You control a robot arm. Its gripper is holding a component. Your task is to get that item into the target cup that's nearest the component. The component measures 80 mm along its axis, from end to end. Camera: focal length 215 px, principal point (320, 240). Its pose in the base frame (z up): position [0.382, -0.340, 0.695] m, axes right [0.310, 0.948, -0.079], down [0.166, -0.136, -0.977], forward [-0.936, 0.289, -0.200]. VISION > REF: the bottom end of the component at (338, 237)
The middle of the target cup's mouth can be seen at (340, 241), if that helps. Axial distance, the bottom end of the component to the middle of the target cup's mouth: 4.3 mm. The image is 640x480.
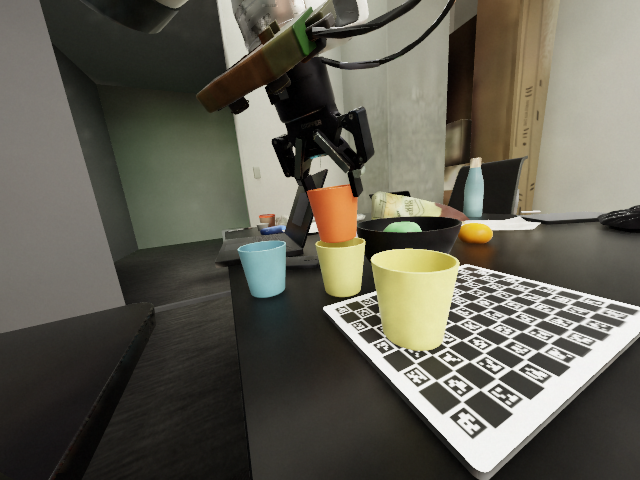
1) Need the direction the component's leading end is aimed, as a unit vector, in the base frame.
[-0.04, 0.08, -1.00]
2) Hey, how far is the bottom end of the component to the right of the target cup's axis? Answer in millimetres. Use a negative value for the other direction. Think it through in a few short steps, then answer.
Leading end at (338, 237), target cup at (340, 241)
Gap along the axis ≈ 4.3 mm
Pushed straight in, it lands at (338, 240)
Its miss has a component of 1.4 px left
Scale that way ≈ 0.63 px/mm
Offset = 1.4 / 0.63 = 2.2 mm
Answer: -2.2
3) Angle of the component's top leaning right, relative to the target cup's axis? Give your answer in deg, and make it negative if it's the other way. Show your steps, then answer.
Leading end at (338, 237)
50 mm back along its center line: (334, 207)
If it were straight, that would be at (336, 206)
The difference has a component of 1.9 px left
At about 0.64 px/mm, that's 1.9 / 0.64 = 3.0 mm
Its top leans asin(3.0 / 50) = 3° that way, so its leading end points right
Answer: -3
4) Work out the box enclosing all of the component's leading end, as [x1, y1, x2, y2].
[320, 233, 356, 243]
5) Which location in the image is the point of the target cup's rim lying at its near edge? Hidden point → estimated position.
(340, 247)
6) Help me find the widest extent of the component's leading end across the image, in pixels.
36
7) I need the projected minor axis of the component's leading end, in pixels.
9
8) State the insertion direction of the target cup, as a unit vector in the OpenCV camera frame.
[0.08, 0.98, 0.20]
